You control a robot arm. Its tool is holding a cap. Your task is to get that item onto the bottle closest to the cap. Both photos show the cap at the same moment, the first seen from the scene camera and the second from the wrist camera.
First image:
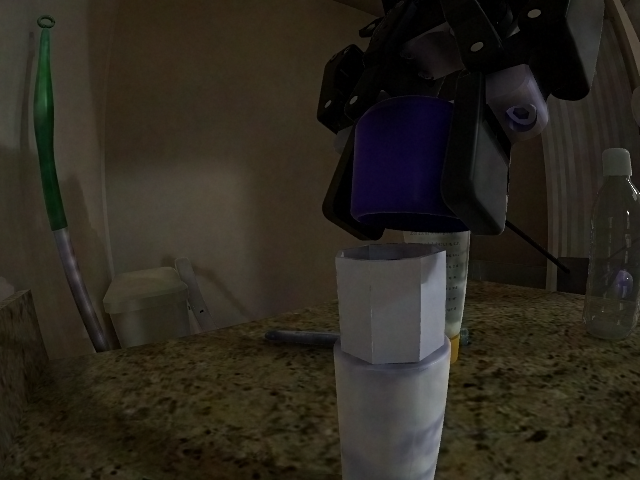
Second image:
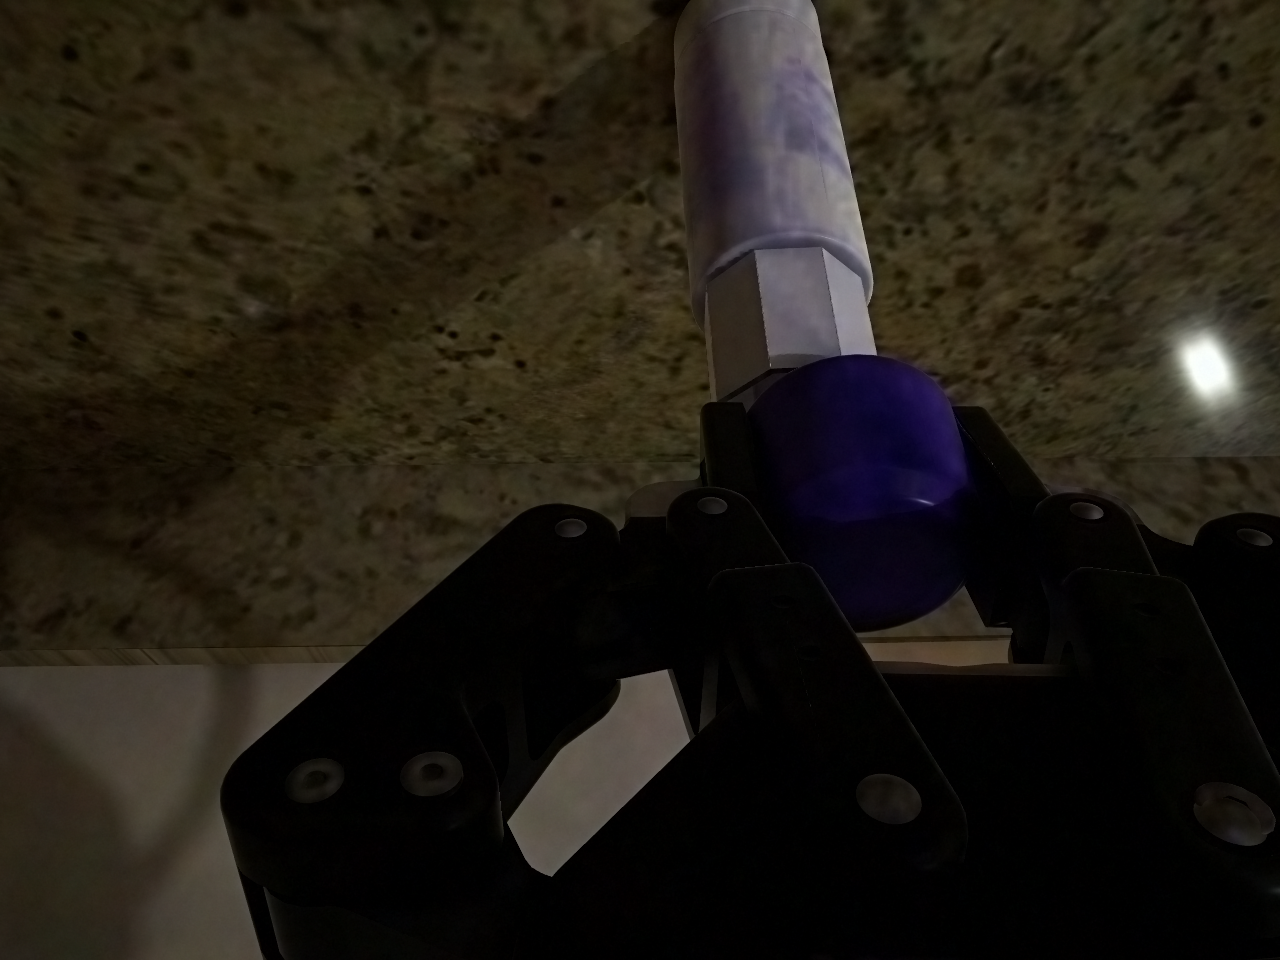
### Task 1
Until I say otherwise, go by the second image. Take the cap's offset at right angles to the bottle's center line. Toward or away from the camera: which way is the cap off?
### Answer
Toward the camera
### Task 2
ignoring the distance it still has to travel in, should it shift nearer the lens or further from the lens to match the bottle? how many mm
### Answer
further from the lens, 3 mm
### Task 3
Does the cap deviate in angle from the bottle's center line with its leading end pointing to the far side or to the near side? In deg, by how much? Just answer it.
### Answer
Far side, 14 deg
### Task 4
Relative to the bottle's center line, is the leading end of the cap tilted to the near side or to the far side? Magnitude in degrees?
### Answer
Far side, 14 deg
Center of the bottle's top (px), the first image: (389, 250)
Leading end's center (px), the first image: (416, 224)
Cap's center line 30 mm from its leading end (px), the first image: (418, 123)
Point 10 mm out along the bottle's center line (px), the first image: (387, 214)
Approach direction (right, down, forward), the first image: [0.08, 0.99, 0.11]
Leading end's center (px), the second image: (843, 433)
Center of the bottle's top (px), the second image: (797, 417)
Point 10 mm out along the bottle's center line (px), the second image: (804, 464)
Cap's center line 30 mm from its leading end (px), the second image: (870, 568)
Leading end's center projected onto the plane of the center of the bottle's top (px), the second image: (837, 401)
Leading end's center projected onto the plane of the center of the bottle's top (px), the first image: (417, 249)
